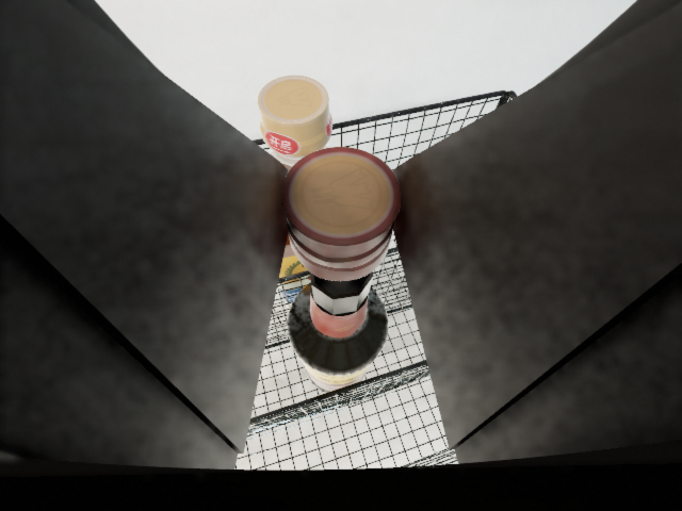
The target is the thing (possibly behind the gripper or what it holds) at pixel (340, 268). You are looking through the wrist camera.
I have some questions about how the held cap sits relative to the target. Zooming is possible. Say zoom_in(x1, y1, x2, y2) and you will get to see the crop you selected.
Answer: zoom_in(250, 170, 430, 350)
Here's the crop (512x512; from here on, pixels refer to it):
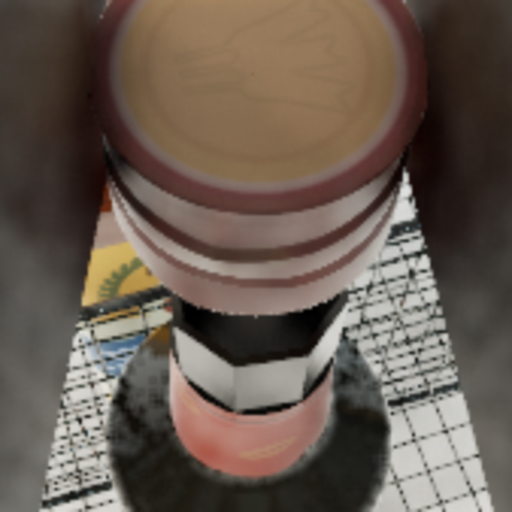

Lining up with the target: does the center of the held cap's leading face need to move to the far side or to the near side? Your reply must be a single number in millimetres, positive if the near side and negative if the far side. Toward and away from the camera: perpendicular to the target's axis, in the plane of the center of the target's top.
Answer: -3

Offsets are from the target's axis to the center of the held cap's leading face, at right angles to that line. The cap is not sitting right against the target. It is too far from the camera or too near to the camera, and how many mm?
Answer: Too near to the camera, by 3 mm.
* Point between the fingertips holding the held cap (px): [244, 38]
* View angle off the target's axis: 25 deg
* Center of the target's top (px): [256, 278]
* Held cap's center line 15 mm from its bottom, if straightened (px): [257, 117]
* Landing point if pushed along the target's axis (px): [252, 294]
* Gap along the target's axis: 29 mm
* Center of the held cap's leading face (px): [255, 192]

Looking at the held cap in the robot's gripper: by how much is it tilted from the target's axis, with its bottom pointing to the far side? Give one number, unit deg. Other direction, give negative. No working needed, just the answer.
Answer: 1
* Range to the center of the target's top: 13.6 cm
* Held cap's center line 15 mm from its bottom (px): [256, 118]
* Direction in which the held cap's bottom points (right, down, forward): [-0.01, 0.44, 0.90]

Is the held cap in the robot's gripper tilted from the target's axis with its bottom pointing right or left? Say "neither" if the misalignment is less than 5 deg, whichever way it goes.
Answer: neither
